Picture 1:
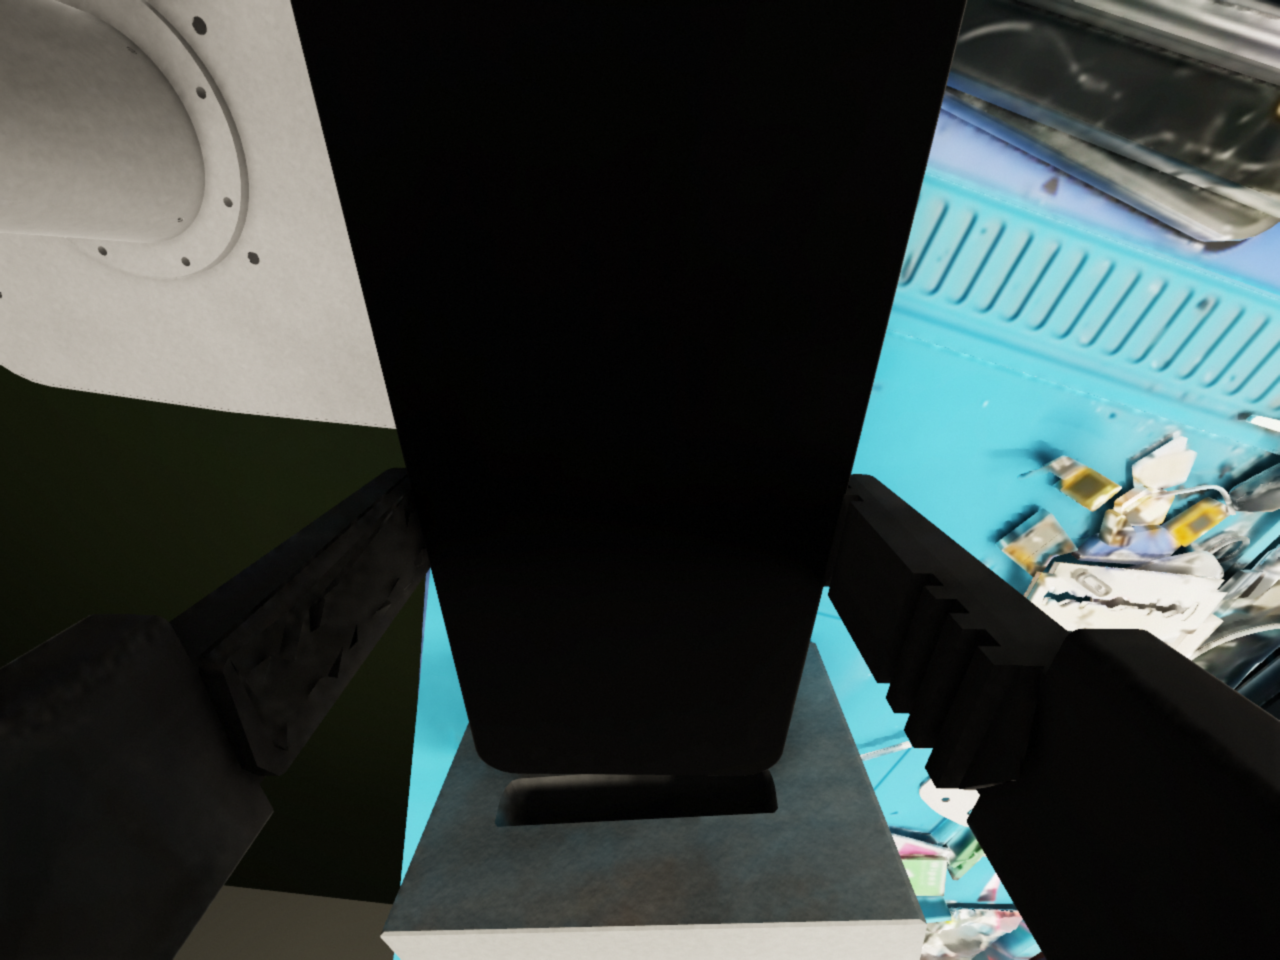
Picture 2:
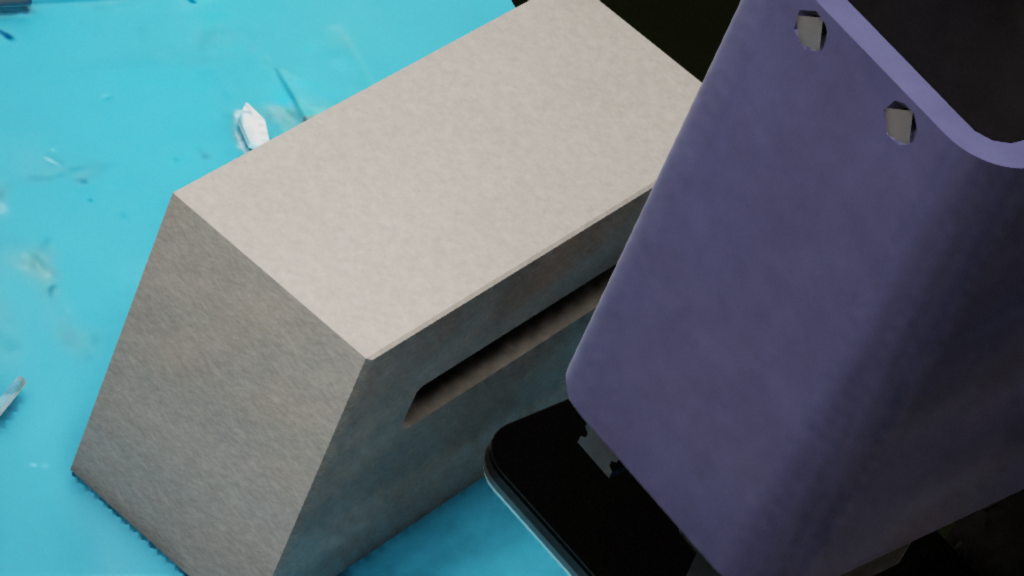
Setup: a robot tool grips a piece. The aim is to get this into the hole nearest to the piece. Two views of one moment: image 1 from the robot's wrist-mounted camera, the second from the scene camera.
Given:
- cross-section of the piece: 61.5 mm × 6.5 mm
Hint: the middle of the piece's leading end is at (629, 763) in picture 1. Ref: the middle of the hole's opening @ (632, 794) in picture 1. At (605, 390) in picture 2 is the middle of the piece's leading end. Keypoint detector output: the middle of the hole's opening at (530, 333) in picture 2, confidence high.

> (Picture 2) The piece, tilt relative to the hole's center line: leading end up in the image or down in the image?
up
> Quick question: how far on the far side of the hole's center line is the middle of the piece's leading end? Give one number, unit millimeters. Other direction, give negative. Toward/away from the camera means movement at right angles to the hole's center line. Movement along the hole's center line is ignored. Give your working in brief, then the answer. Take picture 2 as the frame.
Picture 2: leading end at (605, 390), hole at (530, 333)
Picture 1: leading end at (629, 763), hole at (632, 794)
Let g be the gap along the axis, d the offset away from picture 2's camera, and s the offset downward in picture 2
s ≈ -0.7 mm
In picture 2 it looks 15.3 mm out along the axis: 0.96 g + 0.29 d = 15.3
In picture 1 it looks 5.3 mm out along the axis: 0.52 g + 0.77 d + 0.38 s = 5.3
Solving: g = 17.3 mm, d = -4.4 mm
=> -4.4
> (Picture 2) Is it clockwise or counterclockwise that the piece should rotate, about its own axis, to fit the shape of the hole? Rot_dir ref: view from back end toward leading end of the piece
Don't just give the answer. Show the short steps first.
Across its leading end, its midline runs from (481, 441) to (723, 341)
Matched to the hole, that would run from (483, 437) to (721, 346)
So it's rolled about 2° counterclockwise
=> clockwise
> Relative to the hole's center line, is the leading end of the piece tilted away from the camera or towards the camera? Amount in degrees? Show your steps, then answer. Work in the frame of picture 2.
If it were straight, the piece would be seen about 74° from end-on
It's seen about 66° from end-on
Its back end leans 74 - 66 = 8° towards the camera, so its leading end points away from the camera
=> away, 8°
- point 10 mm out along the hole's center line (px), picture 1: (624, 768)
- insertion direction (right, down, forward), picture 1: [0.17, 0.89, 0.43]
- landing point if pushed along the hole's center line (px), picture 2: (527, 325)
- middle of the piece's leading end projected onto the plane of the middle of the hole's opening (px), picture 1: (643, 810)
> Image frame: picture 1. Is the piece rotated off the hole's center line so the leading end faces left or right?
left
